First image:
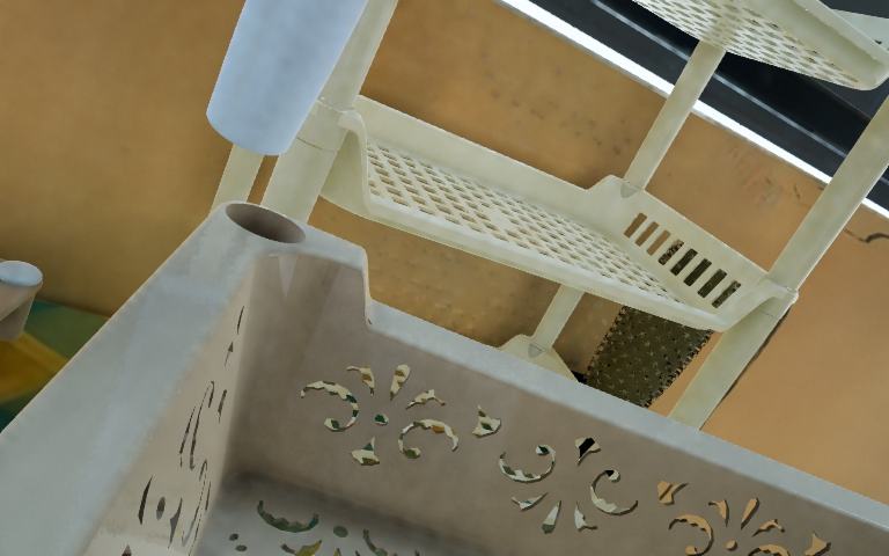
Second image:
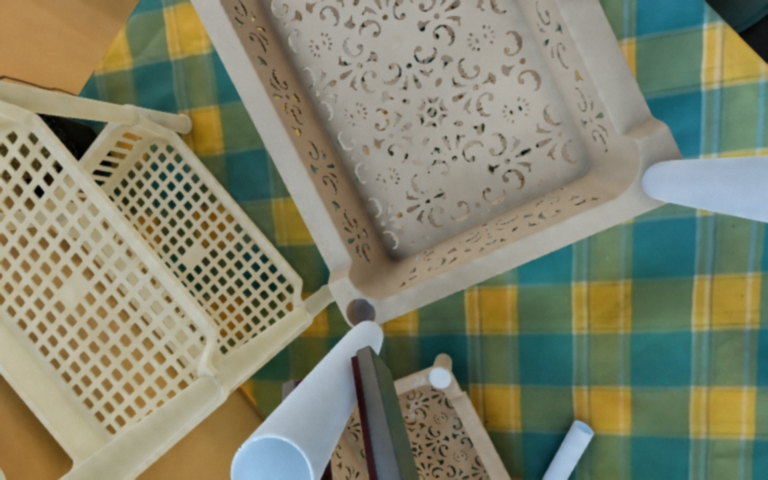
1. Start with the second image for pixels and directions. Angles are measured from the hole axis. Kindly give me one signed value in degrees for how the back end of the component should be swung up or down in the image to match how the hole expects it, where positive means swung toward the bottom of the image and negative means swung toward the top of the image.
+8.8°

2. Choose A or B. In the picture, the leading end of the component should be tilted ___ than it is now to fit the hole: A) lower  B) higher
B

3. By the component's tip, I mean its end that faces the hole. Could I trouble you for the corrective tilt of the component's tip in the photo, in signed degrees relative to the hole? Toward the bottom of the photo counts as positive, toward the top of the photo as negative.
-8.8°

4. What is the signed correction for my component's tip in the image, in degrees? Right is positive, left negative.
6.1°

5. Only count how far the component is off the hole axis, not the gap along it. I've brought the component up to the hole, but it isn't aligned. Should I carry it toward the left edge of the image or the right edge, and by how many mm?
The left edge, 8.8 mm

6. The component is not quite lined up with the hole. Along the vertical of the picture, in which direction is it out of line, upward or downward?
Downward
